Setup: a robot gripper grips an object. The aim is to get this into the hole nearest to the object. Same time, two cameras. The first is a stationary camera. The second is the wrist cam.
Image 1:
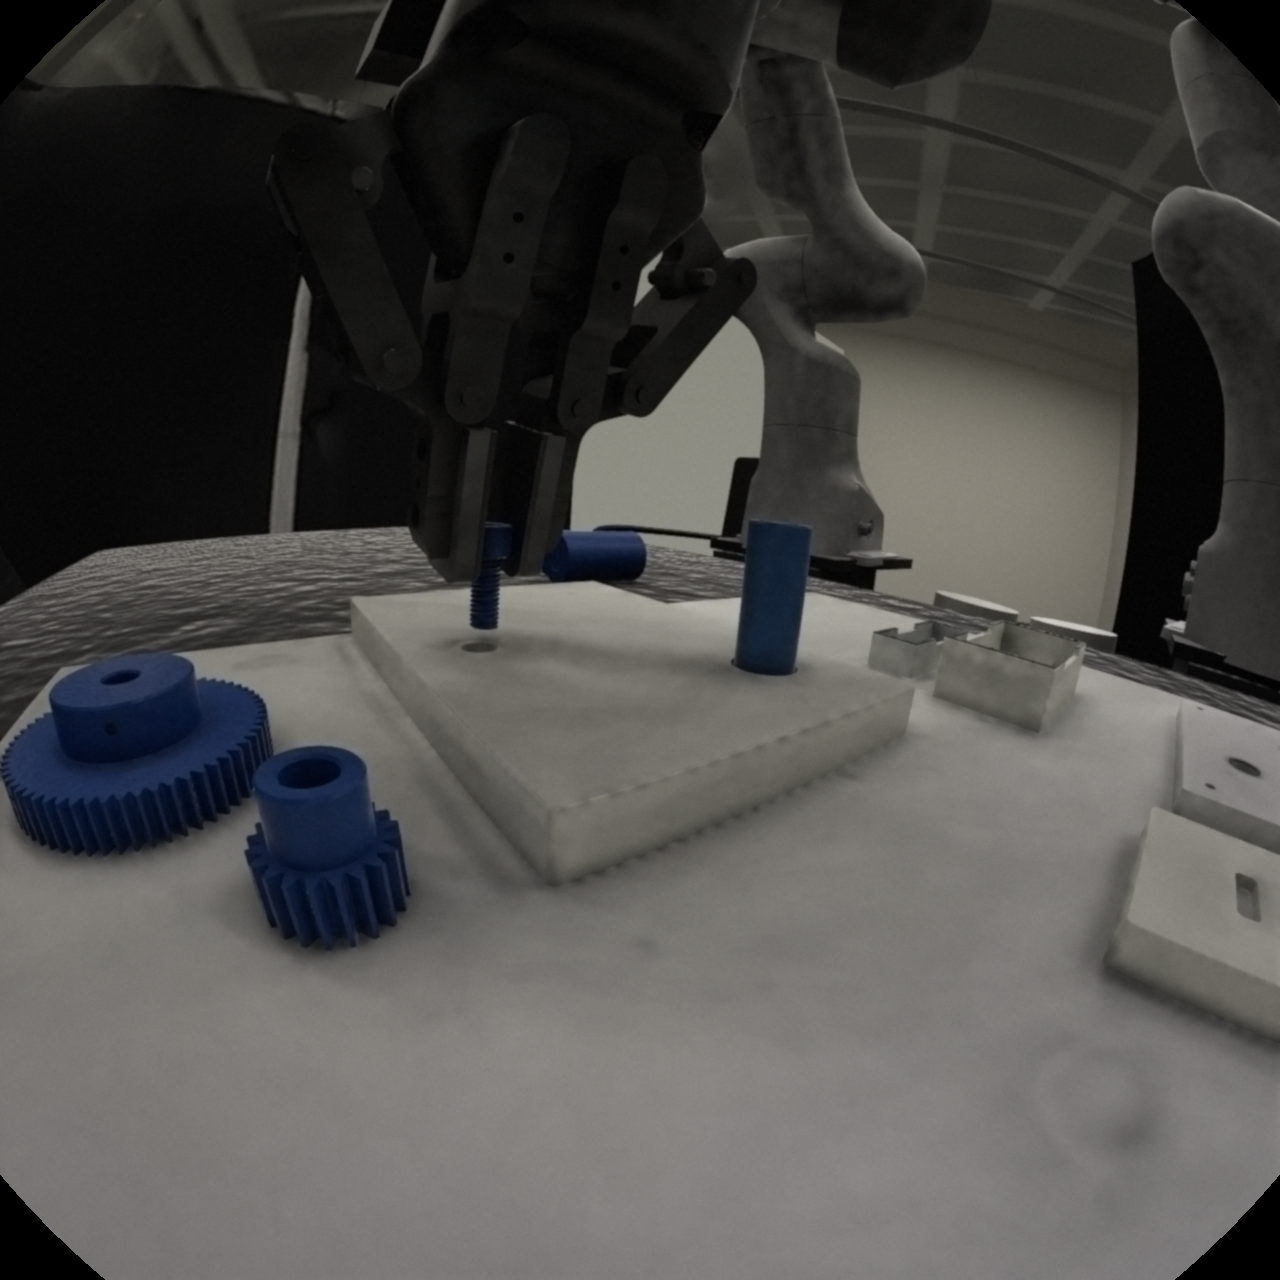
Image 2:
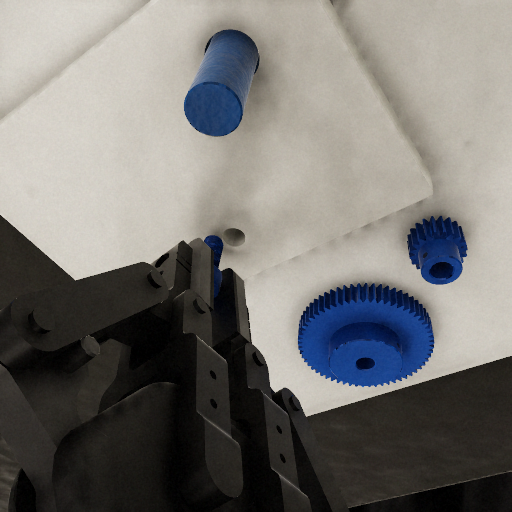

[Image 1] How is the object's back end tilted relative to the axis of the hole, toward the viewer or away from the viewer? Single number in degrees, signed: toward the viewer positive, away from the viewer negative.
1
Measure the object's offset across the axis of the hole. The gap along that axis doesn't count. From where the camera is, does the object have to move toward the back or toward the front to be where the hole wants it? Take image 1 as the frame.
front
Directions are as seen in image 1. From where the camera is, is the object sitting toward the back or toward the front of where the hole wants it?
back
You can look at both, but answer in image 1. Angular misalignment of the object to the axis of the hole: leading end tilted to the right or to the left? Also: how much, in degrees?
Left, 1°
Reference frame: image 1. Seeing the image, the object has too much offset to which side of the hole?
The right
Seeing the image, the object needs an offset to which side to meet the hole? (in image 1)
The left
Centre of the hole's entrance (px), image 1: (478, 646)
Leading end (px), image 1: (483, 626)
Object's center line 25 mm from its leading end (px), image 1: (487, 530)
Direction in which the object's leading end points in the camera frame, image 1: [-0.10, 0.96, 0.27]
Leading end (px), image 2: (213, 243)
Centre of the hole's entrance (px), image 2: (233, 237)
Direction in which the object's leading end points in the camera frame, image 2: [0.10, -0.63, 0.77]
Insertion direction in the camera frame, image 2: [0.11, -0.65, 0.75]
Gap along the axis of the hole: 3.4 mm
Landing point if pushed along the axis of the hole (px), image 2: (215, 237)
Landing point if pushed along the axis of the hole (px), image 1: (483, 639)
